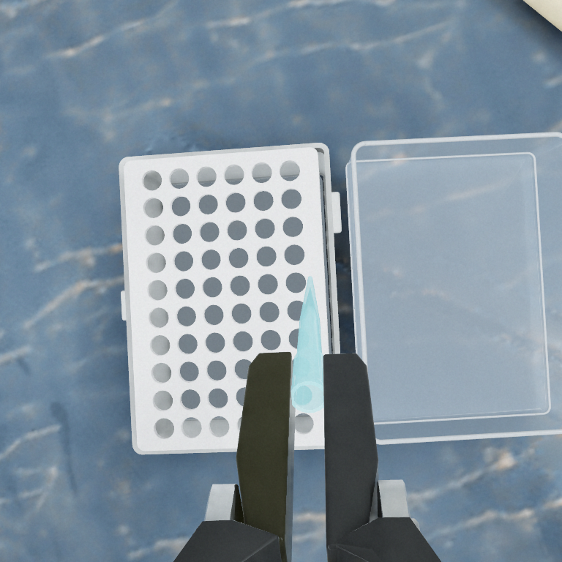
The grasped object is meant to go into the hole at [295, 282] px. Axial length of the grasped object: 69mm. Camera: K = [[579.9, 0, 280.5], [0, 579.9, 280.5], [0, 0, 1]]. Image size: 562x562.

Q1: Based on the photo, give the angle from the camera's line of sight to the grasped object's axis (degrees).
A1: 24°
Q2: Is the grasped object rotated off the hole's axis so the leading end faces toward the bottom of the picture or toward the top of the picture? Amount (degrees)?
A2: up, 25°
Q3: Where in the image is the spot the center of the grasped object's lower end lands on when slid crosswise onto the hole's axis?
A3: [293, 282]
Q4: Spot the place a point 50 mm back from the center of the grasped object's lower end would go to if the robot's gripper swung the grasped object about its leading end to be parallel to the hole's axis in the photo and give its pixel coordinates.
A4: [303, 274]
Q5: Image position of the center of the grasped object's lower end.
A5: [310, 278]
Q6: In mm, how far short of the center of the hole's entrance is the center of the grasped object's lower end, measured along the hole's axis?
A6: Unclear when looking along the axis: probably 0 to 17 mm. A look from the side would settle it.
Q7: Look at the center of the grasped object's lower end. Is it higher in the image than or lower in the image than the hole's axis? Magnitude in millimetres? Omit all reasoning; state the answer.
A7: higher, 2 mm
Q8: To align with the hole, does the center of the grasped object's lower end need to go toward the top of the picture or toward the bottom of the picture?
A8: down
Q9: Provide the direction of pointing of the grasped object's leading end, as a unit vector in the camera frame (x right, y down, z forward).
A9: [0.05, -0.42, 0.91]
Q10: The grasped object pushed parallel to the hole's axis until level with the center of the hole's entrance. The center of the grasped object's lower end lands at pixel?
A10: [311, 278]
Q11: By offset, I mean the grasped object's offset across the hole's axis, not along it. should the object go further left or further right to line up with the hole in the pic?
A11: further left
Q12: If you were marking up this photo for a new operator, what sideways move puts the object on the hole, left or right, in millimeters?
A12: Left, 6 mm
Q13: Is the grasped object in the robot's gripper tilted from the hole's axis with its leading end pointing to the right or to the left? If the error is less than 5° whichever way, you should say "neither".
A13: neither
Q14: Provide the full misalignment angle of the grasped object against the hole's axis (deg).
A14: 26°
